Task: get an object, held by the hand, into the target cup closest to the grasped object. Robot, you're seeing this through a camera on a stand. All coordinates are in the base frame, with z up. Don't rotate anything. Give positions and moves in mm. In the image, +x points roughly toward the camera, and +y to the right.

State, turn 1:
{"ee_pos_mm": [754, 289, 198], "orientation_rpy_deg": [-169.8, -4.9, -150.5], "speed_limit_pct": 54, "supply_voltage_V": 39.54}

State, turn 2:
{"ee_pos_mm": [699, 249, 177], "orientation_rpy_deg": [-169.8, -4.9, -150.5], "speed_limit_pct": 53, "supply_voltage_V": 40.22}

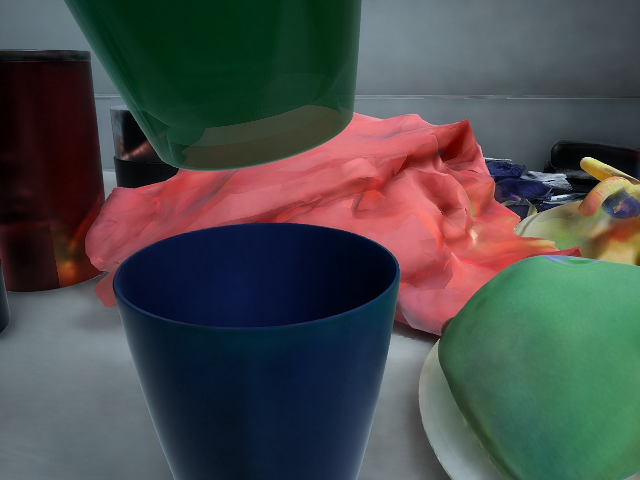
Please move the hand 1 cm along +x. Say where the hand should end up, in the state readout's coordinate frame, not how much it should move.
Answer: [709, 249, 177]
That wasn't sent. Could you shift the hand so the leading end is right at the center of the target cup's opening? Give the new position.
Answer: [699, 248, 140]
